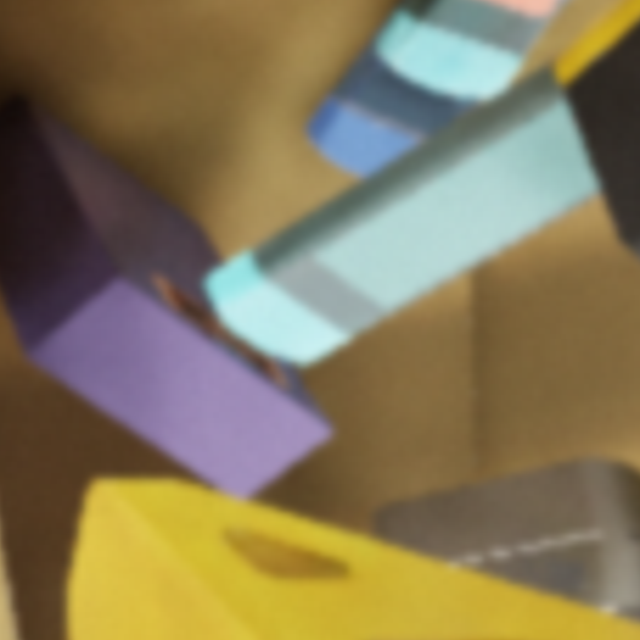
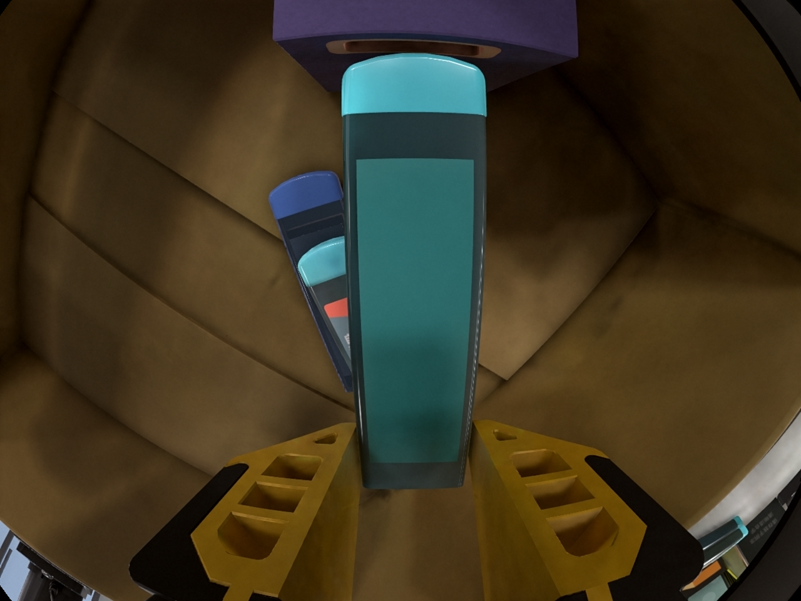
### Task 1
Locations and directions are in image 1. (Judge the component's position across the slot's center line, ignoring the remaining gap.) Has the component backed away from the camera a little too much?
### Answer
No
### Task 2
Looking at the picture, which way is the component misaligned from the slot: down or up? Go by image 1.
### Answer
Down
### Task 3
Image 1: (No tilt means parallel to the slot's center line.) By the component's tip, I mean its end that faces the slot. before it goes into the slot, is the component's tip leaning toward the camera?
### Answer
no
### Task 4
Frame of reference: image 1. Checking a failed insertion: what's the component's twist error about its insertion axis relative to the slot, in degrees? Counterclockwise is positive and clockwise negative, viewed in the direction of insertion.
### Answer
4°
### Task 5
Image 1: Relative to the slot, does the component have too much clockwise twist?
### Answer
No.
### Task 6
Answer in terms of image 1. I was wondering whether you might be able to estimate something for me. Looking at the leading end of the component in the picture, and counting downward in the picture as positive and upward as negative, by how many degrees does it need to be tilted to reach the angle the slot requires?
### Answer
+7°
